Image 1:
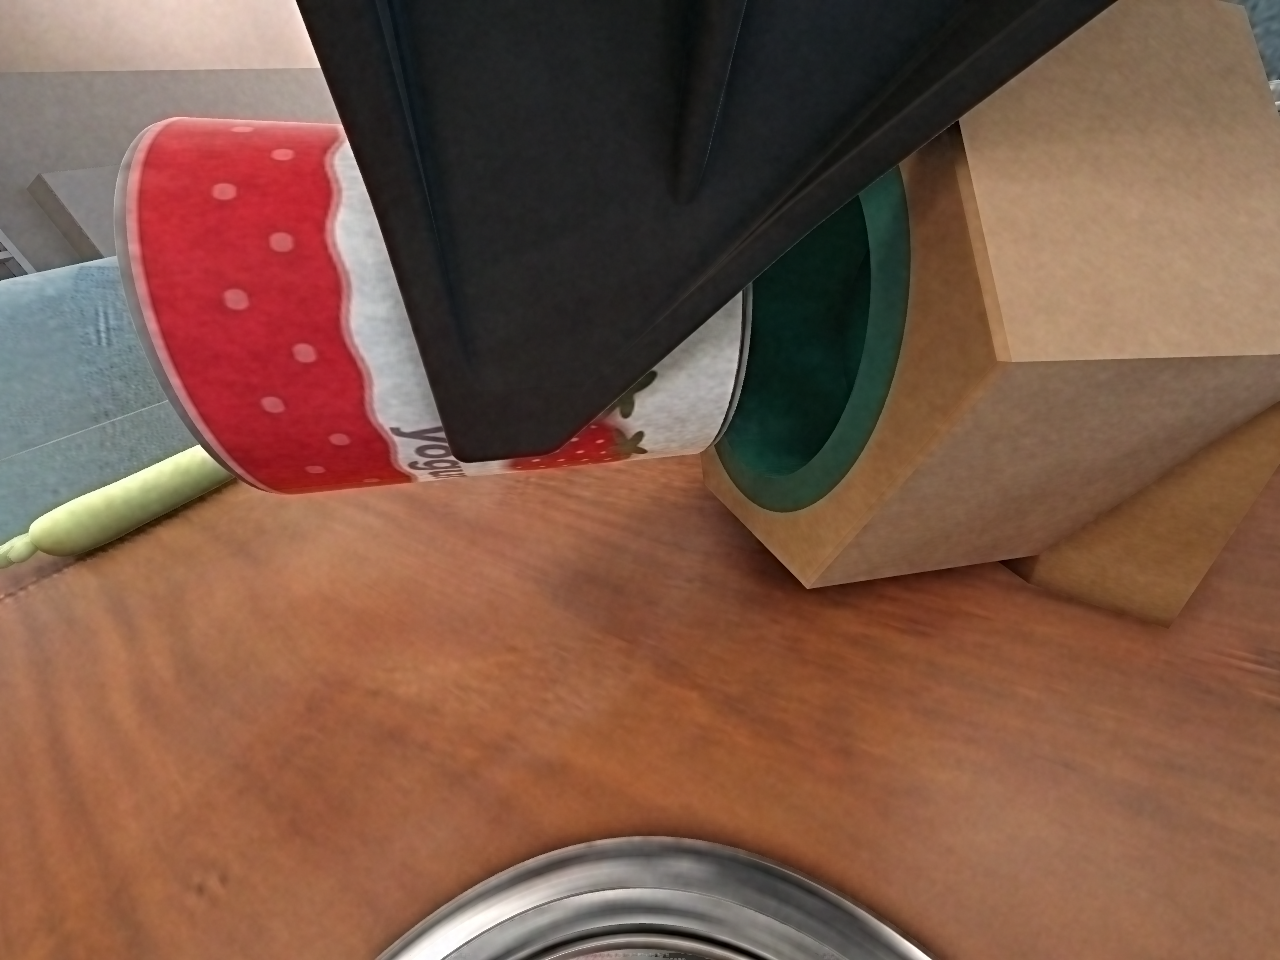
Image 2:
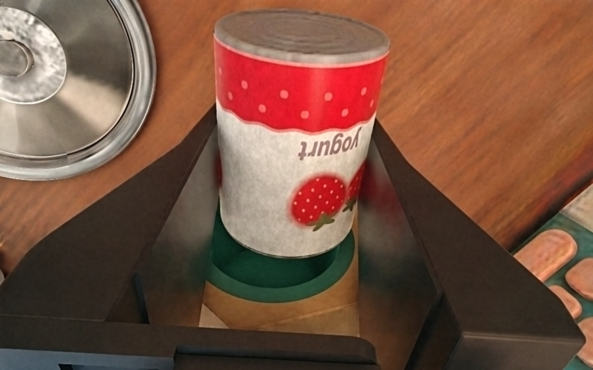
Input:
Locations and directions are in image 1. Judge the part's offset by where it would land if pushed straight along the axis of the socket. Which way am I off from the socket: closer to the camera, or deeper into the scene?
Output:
Deeper into the scene.

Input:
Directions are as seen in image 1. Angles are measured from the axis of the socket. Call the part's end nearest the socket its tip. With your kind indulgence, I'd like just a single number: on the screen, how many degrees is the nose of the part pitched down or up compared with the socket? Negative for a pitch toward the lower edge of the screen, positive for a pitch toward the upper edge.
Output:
+2°

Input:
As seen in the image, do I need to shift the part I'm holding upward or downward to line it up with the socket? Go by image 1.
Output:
downward
